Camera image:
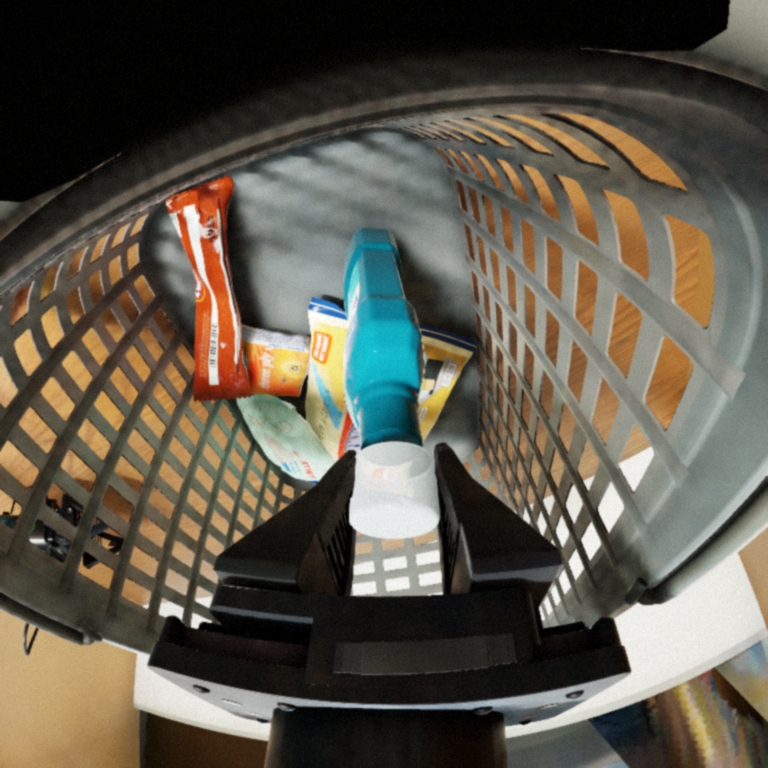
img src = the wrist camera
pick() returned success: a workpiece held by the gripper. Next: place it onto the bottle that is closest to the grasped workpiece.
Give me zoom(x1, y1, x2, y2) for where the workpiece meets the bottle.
zoom(310, 420, 460, 570)
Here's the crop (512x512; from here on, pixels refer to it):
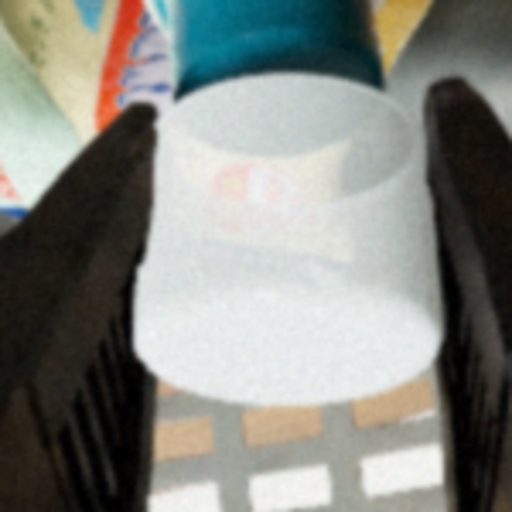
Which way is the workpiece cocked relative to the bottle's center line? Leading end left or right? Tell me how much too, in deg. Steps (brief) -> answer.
Leading end at (286, 147)
20 mm back along its center line: (287, 302)
If it were straight, that would be at (304, 294)
The difference has a component of 17.6 px left
At about 9.16 px/mm, that's 17.6 / 9.16 = 1.9 mm
Its back end leans asin(1.9 / 20) = 5° that way, so its leading end points right
Final answer: Right, 5°
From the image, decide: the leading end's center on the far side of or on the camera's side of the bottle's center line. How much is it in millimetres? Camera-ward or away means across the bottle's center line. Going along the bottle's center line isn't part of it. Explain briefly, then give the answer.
Leading end at (286, 147), bottle at (280, 103)
Gap along the axis ≈ 6.6 mm
Pushed straight on, it lands at (281, 103)
Its miss has a component of 0.1 px towards the camera
Scale that way ≈ 4.97 px/mm
Offset = 0.1 / 4.97 = 0.0 mm
Final answer: 0.0 mm
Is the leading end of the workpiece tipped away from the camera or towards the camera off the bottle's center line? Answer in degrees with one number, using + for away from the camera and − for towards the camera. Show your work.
If it were straight, the workpiece would be seen about 55° from end-on
It's seen about 59° from end-on
Its back end leans 59 - 55 = 4° away from the camera, so its leading end points towards the camera
Final answer: -4
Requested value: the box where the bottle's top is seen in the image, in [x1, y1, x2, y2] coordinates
[175, 35, 385, 164]
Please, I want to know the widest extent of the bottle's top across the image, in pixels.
211 px
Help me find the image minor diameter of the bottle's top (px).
127 px
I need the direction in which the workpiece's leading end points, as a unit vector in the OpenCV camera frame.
[0.01, -0.74, 0.67]
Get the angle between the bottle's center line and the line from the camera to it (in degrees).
53°
